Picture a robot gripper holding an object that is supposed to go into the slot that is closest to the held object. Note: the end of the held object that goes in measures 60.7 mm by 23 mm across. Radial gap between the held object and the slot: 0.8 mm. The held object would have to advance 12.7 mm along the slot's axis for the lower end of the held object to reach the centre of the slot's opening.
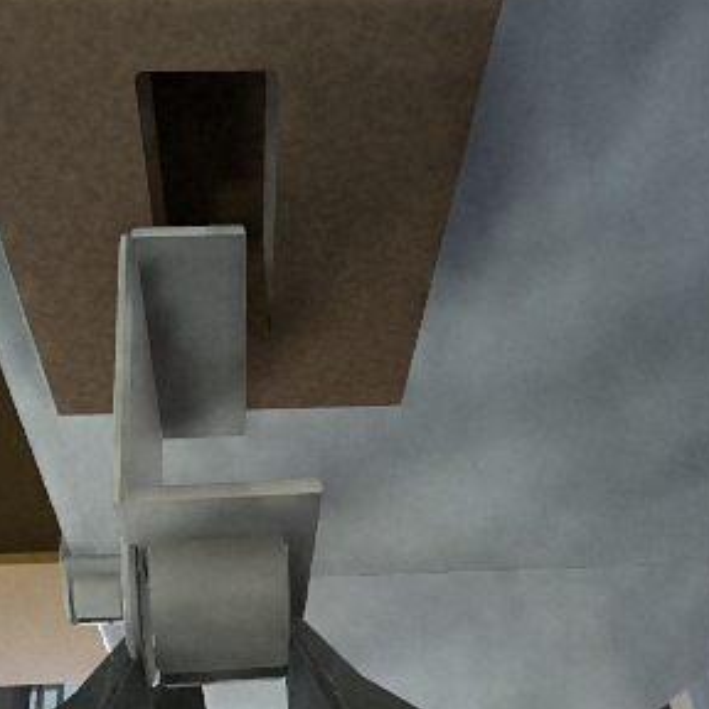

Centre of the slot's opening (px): [213, 224]
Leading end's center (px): [191, 342]
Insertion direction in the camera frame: [-0.06, -0.85, 0.52]
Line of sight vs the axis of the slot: 38°
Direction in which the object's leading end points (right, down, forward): [-0.08, -0.85, 0.52]
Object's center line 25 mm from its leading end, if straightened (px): [192, 435]
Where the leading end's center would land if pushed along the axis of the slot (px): [191, 301]

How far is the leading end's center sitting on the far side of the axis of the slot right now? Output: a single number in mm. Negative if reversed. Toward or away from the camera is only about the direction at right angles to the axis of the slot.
20.4

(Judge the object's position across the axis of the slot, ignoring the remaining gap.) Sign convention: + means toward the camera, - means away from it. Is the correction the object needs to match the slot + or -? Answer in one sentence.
The correction is +.

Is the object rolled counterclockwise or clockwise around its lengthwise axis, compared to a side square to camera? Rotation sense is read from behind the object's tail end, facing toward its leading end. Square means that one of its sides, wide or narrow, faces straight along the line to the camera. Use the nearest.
Counterclockwise
